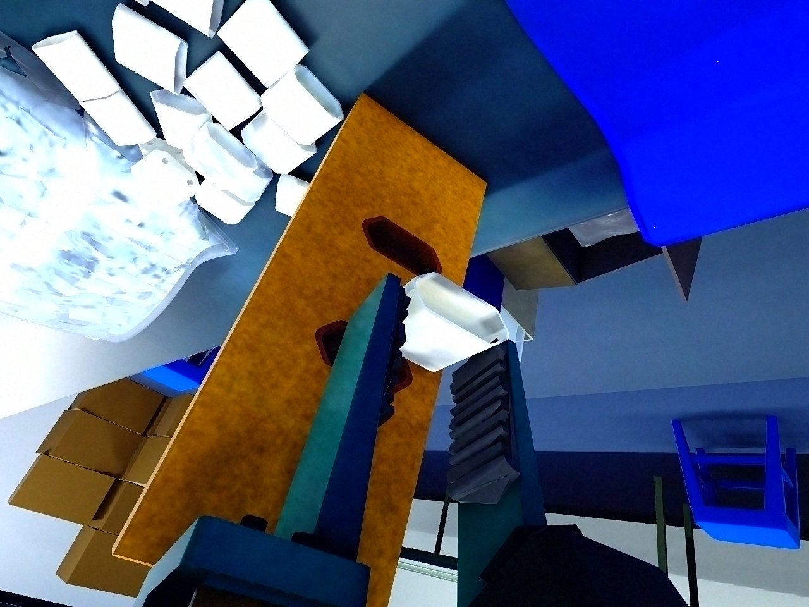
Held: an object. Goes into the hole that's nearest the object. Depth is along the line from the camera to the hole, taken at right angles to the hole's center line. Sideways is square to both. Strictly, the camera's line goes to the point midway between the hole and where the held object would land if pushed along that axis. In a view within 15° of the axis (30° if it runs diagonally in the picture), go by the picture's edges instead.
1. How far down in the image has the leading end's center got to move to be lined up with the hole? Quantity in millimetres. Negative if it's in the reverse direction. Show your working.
Leading end at (408, 341), hole at (366, 357)
Gap along the axis ≈ 29.7 mm
Pushed straight in, it lands at (369, 362)
Its miss has a component of 6.2 px down in the image
Scale that way ≈ 2.52 px/mm
Offset = 6.2 / 2.52 = 2.5 mm
=> -2.5
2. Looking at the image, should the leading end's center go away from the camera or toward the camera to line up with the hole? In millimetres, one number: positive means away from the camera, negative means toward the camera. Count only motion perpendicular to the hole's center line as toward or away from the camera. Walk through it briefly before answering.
Leading end at (408, 341), hole at (366, 357)
Gap along the axis ≈ 29.7 mm
Pushed straight in, it lands at (369, 362)
Its miss has a component of 0.8 px away from the camera
Scale that way ≈ 2.18 px/mm
Offset = 0.8 / 2.18 = 0.4 mm
=> -0.4
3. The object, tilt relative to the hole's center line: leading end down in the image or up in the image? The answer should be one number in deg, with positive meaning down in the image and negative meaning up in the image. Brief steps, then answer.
Leading end at (408, 341)
30 mm back along its center line: (460, 310)
If it were straight, that would be at (461, 311)
The difference has a component of 1.3 px up in the image
At about 3.42 px/mm, that's 1.3 / 3.42 = 0.4 mm
Its rear end leans asin(0.4 / 30) = 1° that way, so its leading end points down in the image
=> 1
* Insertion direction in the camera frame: [-0.51, 0.35, 0.78]
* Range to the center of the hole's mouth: 18.1 cm
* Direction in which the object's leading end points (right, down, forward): [-0.50, 0.36, 0.78]
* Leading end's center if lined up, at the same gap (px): (404, 335)
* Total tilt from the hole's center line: 1°
